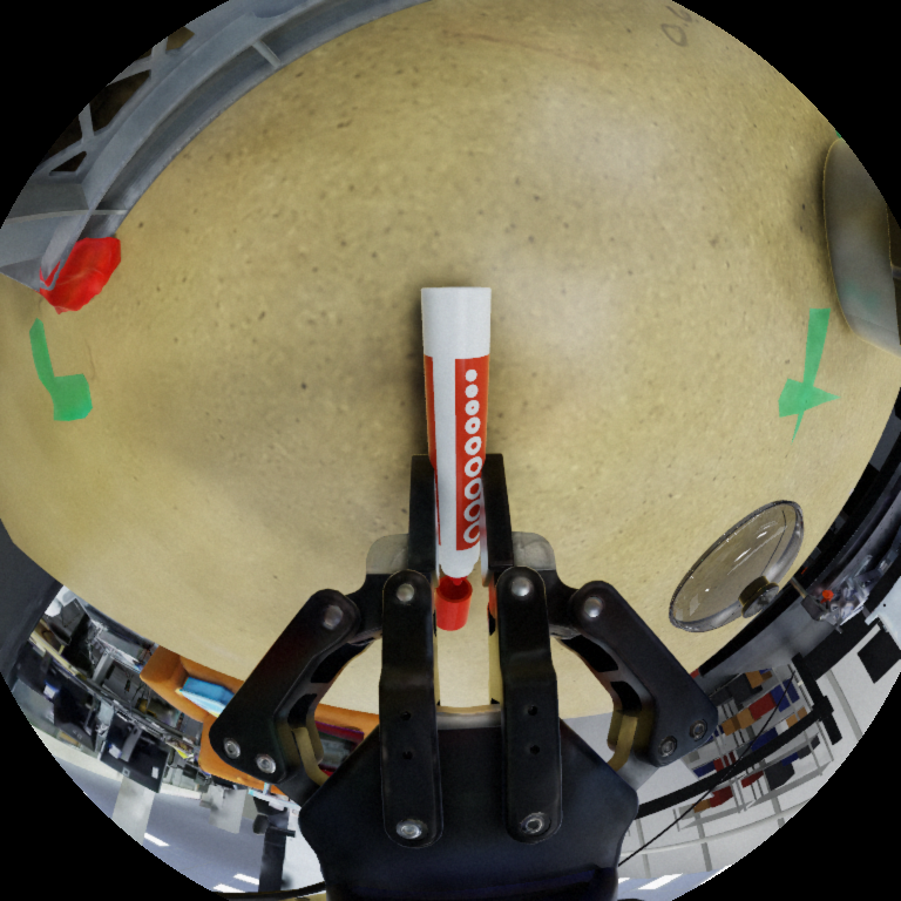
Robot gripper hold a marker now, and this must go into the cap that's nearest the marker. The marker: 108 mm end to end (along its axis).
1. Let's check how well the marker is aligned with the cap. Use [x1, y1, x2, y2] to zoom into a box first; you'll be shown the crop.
[390, 510, 530, 650]
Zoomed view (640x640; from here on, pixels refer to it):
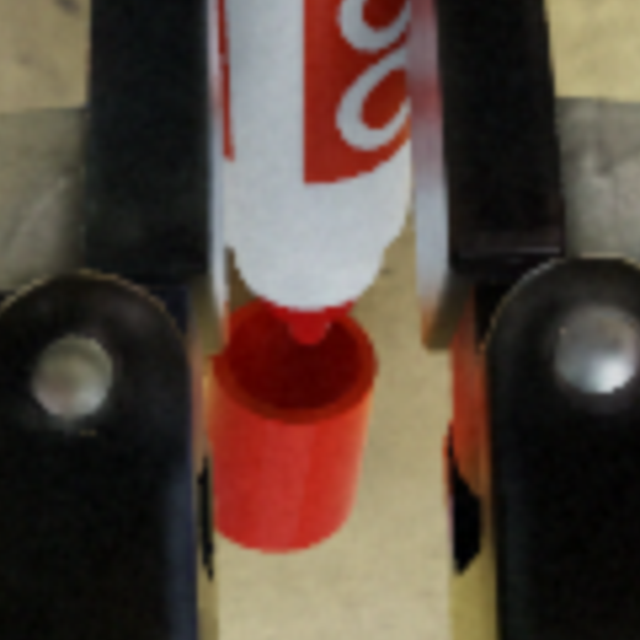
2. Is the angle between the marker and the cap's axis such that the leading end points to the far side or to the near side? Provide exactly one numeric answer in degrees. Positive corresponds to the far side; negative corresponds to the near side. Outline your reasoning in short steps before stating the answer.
If it were straight, the marker would be seen about 39° from end-on
It's seen about 40° from end-on
Its rear end leans 40 - 39 = 1° to the far side, so its leading end points to the near side
=> -1
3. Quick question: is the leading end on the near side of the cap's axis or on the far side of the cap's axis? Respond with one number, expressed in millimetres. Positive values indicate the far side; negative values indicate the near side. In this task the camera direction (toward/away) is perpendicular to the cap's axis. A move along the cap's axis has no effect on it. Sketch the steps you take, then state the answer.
Leading end at (308, 330), cap at (294, 356)
Gap along the axis ≈ 12.8 mm
Pushed straight in, it lands at (294, 413)
Its miss has a component of 56.5 px to the near side
Scale that way ≈ 8.15 px/mm
Offset = 56.5 / 8.15 = 6.9 mm
=> -6.9
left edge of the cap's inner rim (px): (226, 345)
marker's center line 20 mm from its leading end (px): (308, 170)
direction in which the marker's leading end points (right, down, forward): [0.01, 0.89, 0.47]
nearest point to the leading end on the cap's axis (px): (307, 272)
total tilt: 6°
